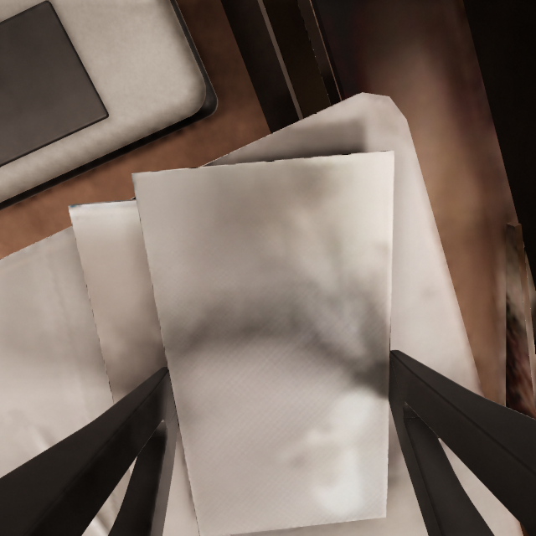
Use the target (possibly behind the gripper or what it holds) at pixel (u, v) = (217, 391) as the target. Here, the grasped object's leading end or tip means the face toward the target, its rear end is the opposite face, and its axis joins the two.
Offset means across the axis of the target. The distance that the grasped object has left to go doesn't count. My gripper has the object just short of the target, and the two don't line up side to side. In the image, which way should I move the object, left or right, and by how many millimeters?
Left, 18.3 mm
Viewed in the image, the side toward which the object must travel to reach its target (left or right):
Left
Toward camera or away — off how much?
8.0 mm toward the camera.
